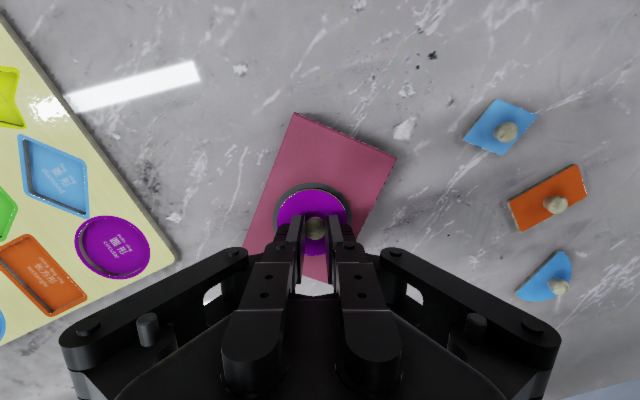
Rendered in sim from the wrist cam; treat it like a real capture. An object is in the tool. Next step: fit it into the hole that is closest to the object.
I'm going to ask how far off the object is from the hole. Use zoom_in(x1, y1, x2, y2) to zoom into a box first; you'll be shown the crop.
zoom_in(230, 140, 380, 290)
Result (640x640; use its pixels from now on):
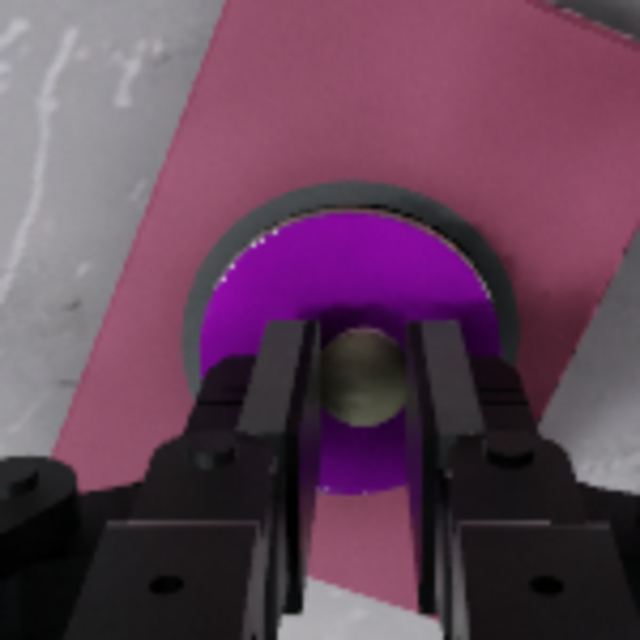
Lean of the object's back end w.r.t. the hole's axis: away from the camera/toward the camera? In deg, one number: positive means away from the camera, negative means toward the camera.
-1.3
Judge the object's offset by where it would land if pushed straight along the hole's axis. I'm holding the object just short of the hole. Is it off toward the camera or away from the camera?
It's off toward the camera.
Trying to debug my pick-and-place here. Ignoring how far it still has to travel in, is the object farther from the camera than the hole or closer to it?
Closer
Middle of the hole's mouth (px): (351, 344)
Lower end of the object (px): (351, 349)
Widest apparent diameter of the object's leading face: 296 px
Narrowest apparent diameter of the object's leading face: 275 px
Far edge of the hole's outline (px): (363, 475)
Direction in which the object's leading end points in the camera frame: [-0.01, -0.29, 0.96]
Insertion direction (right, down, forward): [-0.06, -0.31, 0.95]
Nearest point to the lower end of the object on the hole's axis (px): (353, 357)
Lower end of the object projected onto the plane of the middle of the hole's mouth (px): (349, 336)
